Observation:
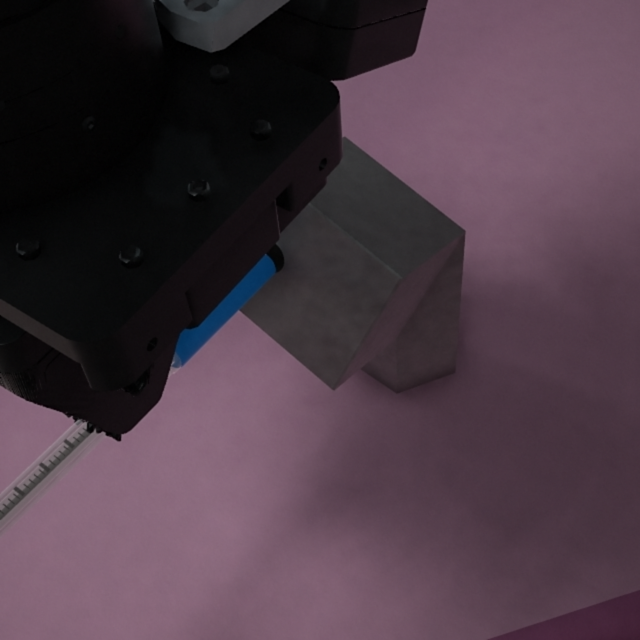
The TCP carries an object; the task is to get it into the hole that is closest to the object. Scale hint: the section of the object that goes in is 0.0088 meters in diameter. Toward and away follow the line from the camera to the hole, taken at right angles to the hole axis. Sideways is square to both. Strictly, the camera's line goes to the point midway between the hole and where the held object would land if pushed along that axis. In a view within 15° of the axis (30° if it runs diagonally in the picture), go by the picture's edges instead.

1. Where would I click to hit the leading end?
[266, 262]
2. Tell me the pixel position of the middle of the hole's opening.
[269, 256]
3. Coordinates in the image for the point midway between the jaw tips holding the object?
[124, 407]
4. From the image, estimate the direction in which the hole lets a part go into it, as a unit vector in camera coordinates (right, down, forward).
[0.54, -0.40, 0.74]
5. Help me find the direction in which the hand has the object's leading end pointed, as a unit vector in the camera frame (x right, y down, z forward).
[0.58, -0.61, 0.54]
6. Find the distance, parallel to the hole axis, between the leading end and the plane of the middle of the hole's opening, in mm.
0.9 mm
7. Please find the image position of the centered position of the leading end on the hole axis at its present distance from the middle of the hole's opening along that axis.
[268, 257]
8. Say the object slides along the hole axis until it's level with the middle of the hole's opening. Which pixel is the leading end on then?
[268, 261]
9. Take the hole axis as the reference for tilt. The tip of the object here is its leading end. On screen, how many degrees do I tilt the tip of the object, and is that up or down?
10°, down
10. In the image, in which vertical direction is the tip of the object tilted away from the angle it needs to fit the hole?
Up
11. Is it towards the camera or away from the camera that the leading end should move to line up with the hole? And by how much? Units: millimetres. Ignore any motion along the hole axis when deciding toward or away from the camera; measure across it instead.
Towards, 1.4 mm
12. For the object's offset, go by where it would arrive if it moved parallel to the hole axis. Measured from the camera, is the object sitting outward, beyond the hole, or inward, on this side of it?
Outward
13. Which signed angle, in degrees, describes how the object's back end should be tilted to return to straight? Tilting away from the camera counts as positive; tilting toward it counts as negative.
-13°
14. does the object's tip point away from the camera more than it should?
no
